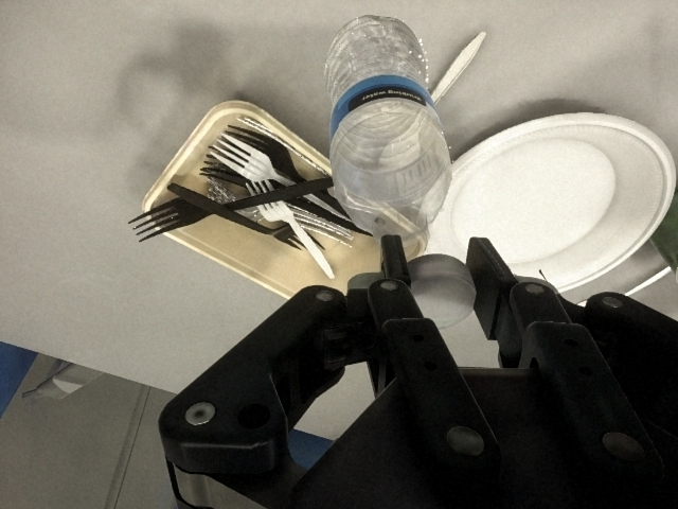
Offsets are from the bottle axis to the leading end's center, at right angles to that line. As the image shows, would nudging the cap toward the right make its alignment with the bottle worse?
Yes
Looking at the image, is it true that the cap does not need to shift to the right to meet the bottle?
Yes
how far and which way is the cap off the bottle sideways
9 mm right
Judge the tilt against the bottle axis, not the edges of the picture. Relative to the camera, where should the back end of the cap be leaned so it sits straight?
Away from the camera
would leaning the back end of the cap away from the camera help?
yes
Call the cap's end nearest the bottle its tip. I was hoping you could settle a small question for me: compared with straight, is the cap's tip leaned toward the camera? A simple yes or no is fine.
No
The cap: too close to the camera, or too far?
Too close
